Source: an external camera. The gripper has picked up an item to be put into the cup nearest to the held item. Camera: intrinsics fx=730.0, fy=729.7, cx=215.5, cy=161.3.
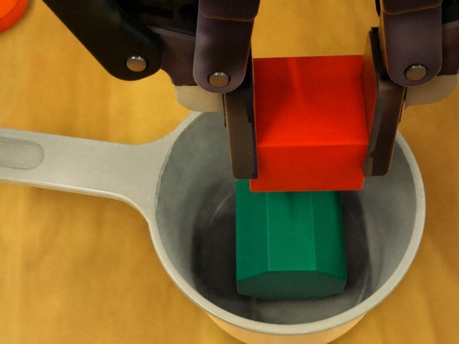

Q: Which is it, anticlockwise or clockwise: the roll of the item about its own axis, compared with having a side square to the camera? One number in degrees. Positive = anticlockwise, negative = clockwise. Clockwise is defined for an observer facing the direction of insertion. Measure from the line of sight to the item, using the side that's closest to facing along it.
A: 7
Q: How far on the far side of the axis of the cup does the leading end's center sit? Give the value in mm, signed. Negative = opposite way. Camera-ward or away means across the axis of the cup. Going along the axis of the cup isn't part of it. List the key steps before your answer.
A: Leading end at (304, 150), cup at (283, 195)
Gap along the axis ≈ 7.0 mm
Pushed straight in, it lands at (303, 160)
Its miss has a component of 35.4 px further from the camera
Scale that way ≈ 2.88 px/mm
Offset = 35.4 / 2.88 = 12.3 mm
Answer: 12.3
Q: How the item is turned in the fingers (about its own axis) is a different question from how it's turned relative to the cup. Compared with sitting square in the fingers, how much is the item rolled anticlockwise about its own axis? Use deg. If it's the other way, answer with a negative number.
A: 0
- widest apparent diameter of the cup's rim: 260 px
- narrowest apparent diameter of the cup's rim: 239 px
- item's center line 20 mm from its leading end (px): (306, 119)
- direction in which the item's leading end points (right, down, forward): [0.07, 0.43, 0.90]
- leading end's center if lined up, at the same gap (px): (283, 186)
